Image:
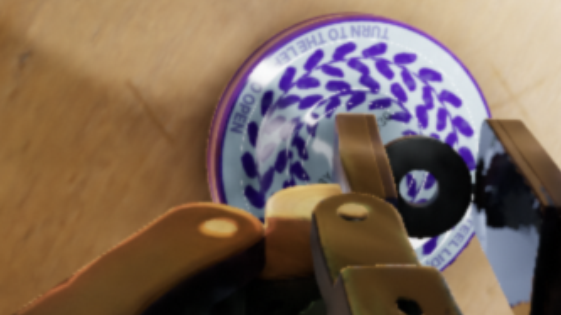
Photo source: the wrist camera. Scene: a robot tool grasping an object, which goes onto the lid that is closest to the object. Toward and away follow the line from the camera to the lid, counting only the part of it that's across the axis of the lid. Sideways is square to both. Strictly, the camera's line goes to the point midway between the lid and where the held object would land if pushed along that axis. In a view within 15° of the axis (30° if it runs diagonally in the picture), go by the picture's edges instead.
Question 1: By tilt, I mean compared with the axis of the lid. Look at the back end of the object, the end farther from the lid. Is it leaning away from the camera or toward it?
Toward it
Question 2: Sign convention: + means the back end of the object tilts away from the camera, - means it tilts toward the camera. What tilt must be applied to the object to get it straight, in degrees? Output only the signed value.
+7
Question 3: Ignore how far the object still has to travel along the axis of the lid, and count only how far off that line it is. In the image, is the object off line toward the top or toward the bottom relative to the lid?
Toward the top
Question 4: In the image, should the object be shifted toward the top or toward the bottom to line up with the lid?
Toward the bottom
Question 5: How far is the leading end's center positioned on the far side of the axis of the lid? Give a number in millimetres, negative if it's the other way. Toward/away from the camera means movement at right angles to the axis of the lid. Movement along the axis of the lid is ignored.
1
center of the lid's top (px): [357, 160]
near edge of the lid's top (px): [257, 111]
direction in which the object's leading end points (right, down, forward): [0.05, -0.17, 0.98]
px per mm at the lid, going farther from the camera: 4.3
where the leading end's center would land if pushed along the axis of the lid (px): [361, 158]
